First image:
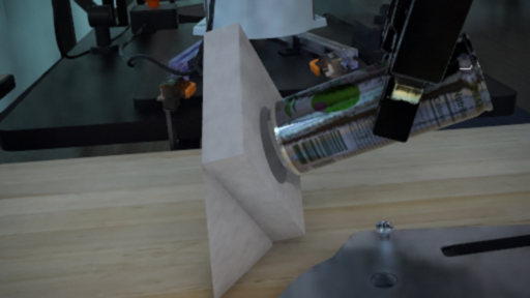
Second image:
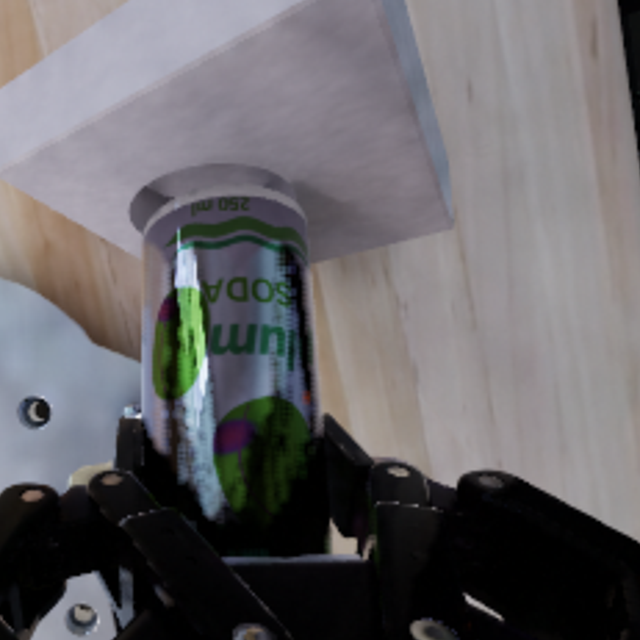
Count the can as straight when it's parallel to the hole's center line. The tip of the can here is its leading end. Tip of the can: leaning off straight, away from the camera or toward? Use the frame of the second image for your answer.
Away

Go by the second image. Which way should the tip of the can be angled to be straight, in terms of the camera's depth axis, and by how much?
Toward the camera, 5.7°

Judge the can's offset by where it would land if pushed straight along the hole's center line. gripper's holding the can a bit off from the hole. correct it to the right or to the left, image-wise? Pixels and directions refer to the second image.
to the left
